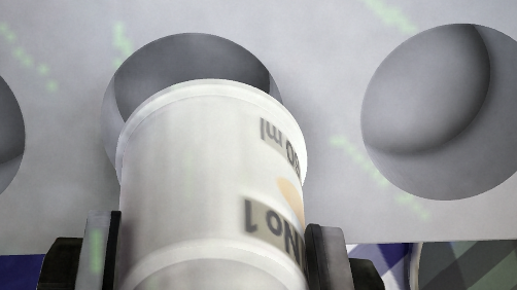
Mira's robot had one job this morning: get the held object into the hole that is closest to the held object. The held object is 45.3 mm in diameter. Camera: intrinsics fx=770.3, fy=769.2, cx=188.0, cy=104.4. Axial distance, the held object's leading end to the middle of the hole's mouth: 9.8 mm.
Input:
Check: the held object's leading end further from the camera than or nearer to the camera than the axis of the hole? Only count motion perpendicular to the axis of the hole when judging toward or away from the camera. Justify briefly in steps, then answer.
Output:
Leading end at (210, 158), hole at (192, 123)
Gap along the axis ≈ 9.8 mm
Pushed straight in, it lands at (209, 145)
Its miss has a component of 22.9 px further from the camera
Scale that way ≈ 3.79 px/mm
Offset = 22.9 / 3.79 = 6.0 mm
So: further
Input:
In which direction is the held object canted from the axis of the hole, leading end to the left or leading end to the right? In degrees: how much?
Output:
2° right
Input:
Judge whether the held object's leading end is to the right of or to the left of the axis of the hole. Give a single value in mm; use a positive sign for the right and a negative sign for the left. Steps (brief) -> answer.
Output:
Leading end at (210, 158), hole at (192, 123)
Gap along the axis ≈ 9.8 mm
Pushed straight in, it lands at (209, 145)
Its miss has a component of 16.5 px to the right
Scale that way ≈ 3.98 px/mm
Offset = 16.5 / 3.98 = 4.1 mm
So: +4.1
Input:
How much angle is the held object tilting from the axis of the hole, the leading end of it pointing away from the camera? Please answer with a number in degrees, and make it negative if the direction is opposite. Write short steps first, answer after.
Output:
If it were straight, the held object would be seen about 20° from end-on
It's seen about 36° from end-on
Its rear end leans 36 - 20 = 16° further from the camera, so its leading end points nearer to the camera
So: -16
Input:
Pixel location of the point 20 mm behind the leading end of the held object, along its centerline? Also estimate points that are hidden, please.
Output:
(211, 212)
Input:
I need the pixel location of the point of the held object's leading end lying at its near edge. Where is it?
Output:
(206, 77)
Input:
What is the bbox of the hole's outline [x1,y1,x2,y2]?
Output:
[100, 32, 284, 208]
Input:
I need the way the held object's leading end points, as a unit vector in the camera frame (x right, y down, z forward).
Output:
[0.02, -0.53, 0.85]
